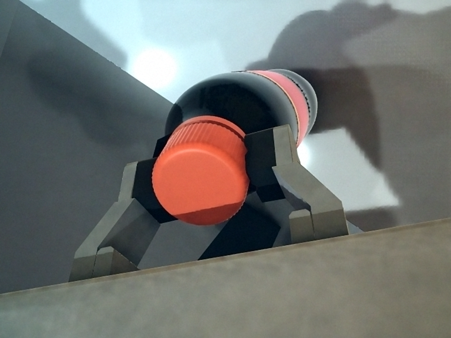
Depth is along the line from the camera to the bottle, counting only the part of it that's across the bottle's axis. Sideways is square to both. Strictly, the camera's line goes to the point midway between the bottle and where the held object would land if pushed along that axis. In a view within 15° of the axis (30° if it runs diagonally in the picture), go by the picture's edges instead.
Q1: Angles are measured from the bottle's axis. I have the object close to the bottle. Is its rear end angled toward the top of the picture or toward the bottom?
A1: Bottom
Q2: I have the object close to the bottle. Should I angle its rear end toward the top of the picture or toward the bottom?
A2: Top
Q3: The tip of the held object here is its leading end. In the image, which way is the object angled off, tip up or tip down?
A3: Tip up
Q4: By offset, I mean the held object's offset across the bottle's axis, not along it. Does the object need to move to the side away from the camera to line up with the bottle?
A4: Yes
